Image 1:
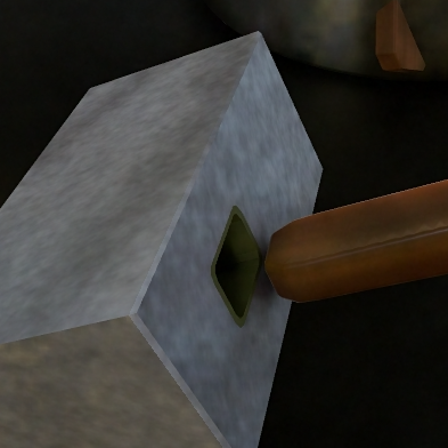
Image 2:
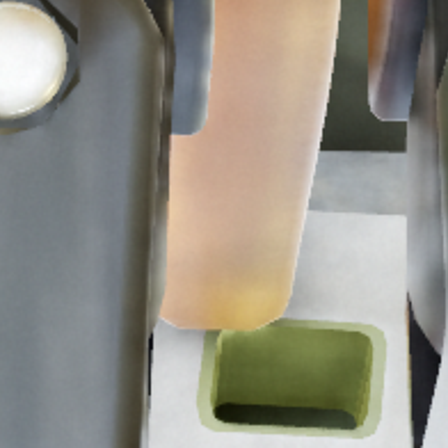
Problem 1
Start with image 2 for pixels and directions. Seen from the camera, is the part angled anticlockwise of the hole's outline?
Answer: Yes
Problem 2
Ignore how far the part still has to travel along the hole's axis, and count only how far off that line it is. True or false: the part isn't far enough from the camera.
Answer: False
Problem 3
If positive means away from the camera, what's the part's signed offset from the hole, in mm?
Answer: +5.2 mm
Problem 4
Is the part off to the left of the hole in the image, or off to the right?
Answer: It's off to the left.
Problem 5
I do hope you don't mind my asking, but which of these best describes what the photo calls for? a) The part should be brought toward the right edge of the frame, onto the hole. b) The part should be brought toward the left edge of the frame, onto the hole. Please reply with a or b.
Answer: a
